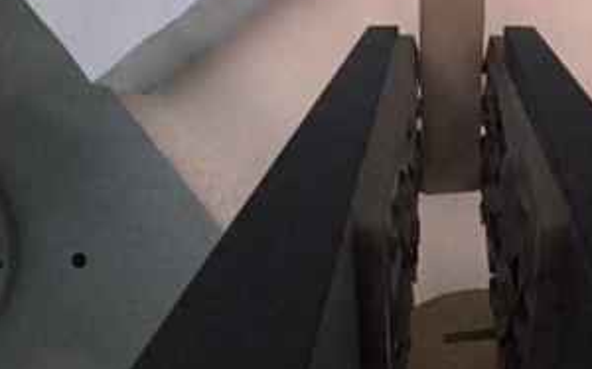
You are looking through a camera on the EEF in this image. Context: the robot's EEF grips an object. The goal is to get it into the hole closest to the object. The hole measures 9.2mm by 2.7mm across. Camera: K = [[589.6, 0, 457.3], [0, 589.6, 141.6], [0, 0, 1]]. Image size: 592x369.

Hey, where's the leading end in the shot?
[450, 193]

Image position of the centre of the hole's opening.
[470, 336]

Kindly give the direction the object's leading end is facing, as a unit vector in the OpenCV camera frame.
[-0.01, 0.94, 0.35]

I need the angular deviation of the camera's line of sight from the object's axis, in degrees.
65

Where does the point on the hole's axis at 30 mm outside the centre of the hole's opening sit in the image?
[447, 155]

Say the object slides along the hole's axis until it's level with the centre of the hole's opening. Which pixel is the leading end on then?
[468, 334]

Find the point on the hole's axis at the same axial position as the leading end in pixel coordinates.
[452, 194]

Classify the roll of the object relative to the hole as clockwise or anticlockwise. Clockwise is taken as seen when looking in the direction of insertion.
Anticlockwise

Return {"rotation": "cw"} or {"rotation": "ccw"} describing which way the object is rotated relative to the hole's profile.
{"rotation": "ccw"}

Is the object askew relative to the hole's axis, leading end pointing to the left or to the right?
Left

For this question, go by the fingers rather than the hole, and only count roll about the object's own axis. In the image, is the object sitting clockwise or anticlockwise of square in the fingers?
anticlockwise

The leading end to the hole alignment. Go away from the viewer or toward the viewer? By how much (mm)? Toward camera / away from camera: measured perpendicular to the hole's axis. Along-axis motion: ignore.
0.5 mm toward

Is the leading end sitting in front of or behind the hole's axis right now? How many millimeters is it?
0.5 mm behind

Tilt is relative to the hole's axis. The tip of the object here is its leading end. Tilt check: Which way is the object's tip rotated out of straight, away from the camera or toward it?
The tip is rotated 2° away from the camera.

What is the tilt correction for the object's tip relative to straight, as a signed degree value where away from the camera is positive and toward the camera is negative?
-2°
